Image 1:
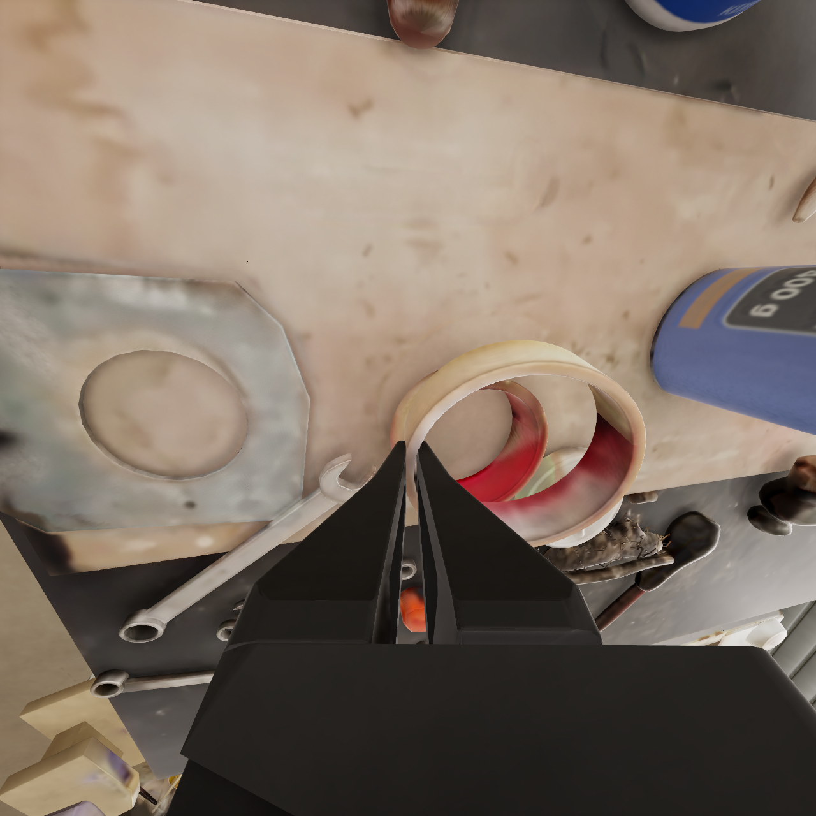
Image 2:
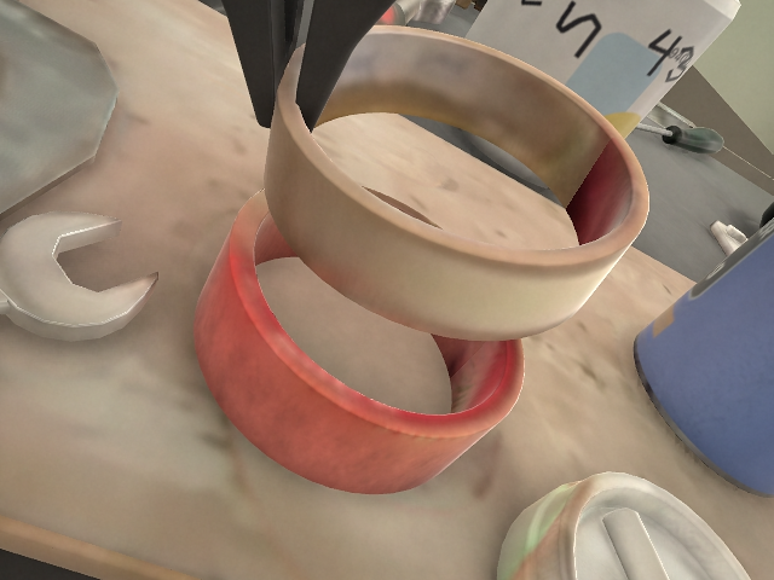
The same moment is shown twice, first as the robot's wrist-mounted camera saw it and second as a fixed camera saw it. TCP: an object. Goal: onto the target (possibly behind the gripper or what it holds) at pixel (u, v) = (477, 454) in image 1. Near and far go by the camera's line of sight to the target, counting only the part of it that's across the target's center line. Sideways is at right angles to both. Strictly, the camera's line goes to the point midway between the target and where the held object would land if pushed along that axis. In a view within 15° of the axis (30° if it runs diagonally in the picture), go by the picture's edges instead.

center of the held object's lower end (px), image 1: (503, 437)
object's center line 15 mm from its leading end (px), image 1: (513, 459)
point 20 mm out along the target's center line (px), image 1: (497, 478)
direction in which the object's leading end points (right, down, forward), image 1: [0.01, -0.48, 0.88]
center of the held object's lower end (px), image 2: (437, 203)
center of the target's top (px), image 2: (391, 289)
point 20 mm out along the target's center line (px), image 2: (436, 229)
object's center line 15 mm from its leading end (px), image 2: (458, 153)
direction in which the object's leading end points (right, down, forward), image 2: [-0.26, 0.65, 0.71]
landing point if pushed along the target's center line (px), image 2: (404, 248)
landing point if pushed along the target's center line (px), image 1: (486, 421)

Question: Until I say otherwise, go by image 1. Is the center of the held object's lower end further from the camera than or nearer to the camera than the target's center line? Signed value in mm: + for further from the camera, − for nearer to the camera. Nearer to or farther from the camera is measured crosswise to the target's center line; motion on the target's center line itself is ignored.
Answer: -12

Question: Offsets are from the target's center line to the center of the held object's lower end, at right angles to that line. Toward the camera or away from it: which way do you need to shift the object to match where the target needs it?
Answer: Away

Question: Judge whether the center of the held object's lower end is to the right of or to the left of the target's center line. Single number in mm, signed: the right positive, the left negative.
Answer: 14

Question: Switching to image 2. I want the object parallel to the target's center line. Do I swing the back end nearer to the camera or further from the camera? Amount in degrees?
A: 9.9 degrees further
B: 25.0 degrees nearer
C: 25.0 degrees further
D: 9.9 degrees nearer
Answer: A

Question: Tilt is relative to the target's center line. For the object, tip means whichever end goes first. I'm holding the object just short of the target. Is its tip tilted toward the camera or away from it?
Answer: Away from the camera.
